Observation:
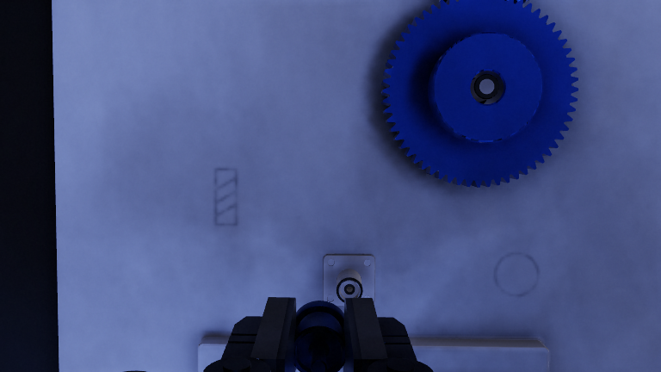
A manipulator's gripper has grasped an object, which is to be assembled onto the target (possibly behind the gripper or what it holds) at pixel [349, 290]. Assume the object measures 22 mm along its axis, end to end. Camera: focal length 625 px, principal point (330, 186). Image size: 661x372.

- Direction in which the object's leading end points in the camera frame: [0.00, -0.21, 0.98]
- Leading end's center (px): (319, 326)
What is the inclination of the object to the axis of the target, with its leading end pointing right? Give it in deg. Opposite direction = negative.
-1
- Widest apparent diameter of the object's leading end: 56 px
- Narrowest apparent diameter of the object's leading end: 52 px
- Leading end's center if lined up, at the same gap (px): (351, 320)
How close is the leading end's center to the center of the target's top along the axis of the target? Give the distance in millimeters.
Unclear from nearly end-on: probably 31 to 52 mm. A look from the side would help.
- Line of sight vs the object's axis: 25°
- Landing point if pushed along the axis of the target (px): (323, 295)
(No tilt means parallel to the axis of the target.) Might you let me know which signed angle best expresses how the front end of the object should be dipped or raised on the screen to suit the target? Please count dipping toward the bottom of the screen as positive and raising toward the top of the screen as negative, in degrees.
+8°
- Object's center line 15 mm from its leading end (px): (318, 352)
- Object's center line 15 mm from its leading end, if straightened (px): (317, 343)
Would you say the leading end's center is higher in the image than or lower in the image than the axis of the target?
Lower
